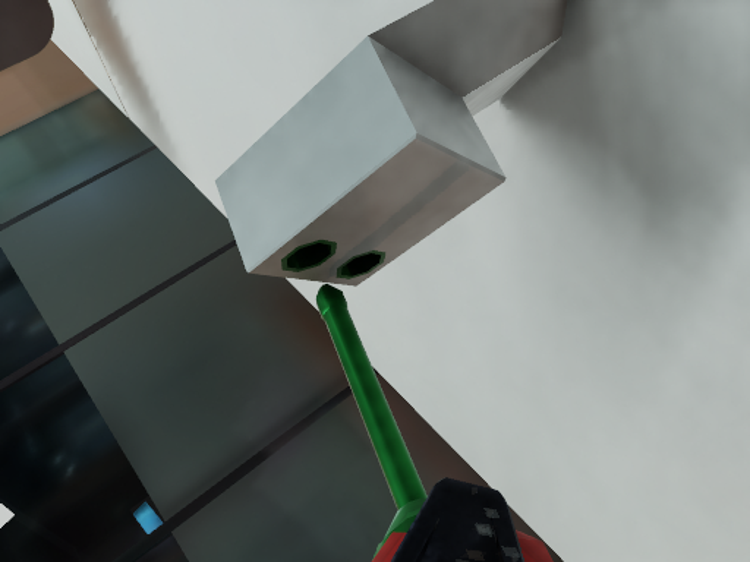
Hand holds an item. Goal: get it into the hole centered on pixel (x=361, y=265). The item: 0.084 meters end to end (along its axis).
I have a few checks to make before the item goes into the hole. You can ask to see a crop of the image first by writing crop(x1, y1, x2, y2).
crop(200, 190, 420, 410)
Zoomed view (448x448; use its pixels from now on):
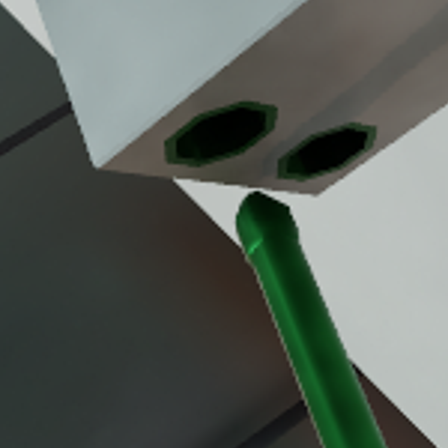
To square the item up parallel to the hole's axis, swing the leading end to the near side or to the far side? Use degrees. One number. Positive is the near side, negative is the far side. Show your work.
If it were straight, the item would be seen about 68° from end-on
It's seen about 46° from end-on
Its rear end leans 68 - 46 = 22° to the near side, so its leading end points to the far side
Answer: 22
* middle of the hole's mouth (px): (327, 152)
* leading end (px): (253, 198)
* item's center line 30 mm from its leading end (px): (339, 411)
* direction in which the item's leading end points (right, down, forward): [-0.32, -0.66, 0.68]
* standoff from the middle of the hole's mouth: 1.9 mm
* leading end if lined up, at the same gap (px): (333, 167)
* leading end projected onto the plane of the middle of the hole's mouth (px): (247, 184)
